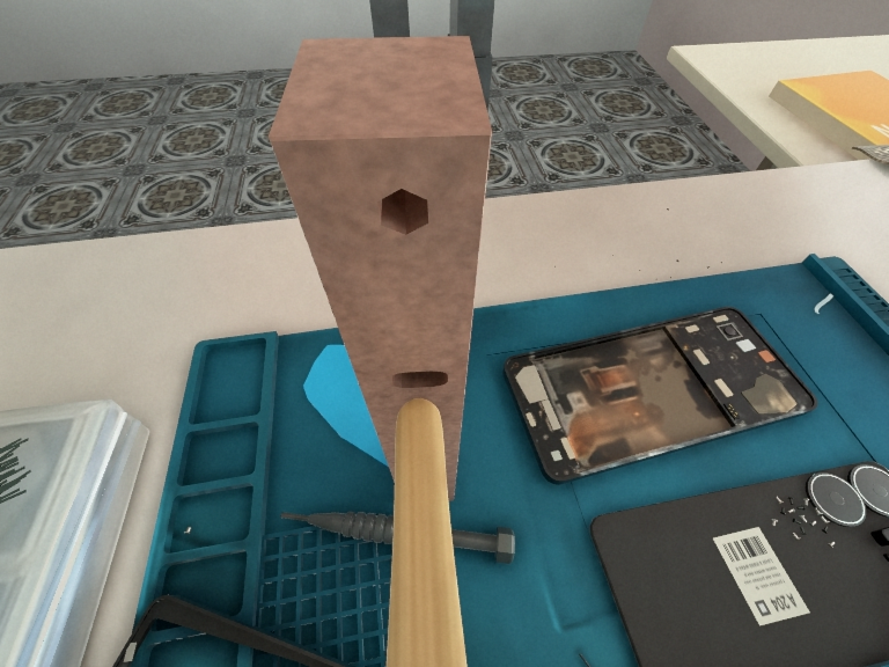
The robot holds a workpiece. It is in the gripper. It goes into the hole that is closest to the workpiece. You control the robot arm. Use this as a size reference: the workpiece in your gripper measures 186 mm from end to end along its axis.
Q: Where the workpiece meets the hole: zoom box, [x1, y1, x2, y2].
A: [310, 320, 540, 550]
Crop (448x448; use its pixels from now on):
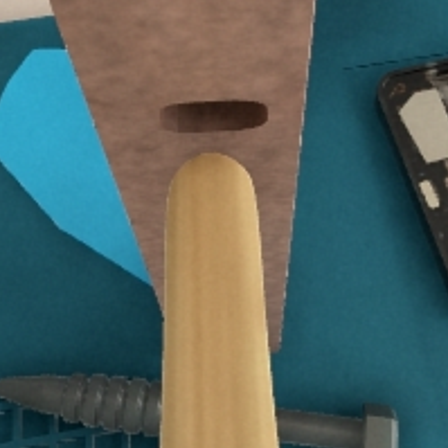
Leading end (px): [210, 158]
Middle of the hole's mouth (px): [212, 117]
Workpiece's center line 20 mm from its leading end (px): [215, 328]
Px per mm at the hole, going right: 8.2
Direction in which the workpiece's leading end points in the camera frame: [-0.07, -0.73, 0.68]
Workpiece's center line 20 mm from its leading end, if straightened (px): [214, 337]
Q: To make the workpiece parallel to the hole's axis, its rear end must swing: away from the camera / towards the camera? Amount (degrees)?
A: Away, 8°
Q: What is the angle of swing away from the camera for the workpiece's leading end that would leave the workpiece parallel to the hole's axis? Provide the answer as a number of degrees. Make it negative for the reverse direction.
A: -8
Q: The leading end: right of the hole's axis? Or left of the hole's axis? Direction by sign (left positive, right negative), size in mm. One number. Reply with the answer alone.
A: 0.5
